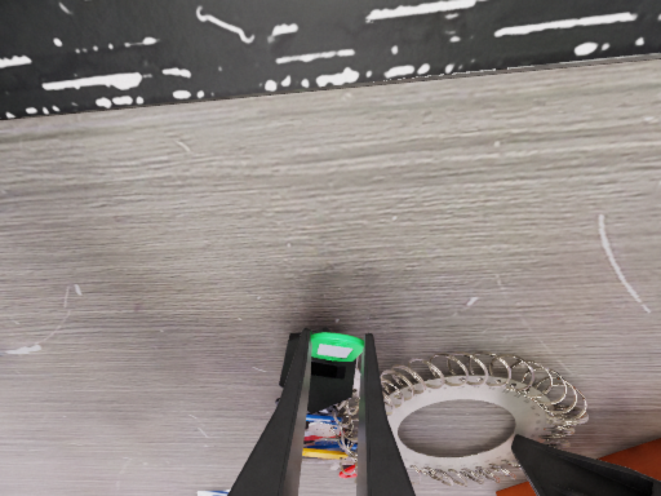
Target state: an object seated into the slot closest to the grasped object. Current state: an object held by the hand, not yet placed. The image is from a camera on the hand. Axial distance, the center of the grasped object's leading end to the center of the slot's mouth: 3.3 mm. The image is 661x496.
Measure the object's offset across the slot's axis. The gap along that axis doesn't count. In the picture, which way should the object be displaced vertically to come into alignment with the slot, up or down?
Down
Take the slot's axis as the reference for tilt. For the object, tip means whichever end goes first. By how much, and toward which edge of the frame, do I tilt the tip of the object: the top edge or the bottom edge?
7° toward the top edge
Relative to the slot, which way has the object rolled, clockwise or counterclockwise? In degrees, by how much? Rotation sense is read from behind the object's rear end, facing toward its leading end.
2° counterclockwise
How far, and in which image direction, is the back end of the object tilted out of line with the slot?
3° to the left
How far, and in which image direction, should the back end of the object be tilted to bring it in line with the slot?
3° to the right
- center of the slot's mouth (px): (319, 368)
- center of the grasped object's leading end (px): (330, 357)
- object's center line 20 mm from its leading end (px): (333, 350)
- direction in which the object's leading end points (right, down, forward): [-0.08, 0.45, 0.89]
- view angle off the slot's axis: 5°
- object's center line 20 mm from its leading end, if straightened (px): (335, 356)
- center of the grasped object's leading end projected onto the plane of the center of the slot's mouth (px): (329, 357)
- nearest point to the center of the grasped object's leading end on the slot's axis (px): (320, 368)
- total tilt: 7°
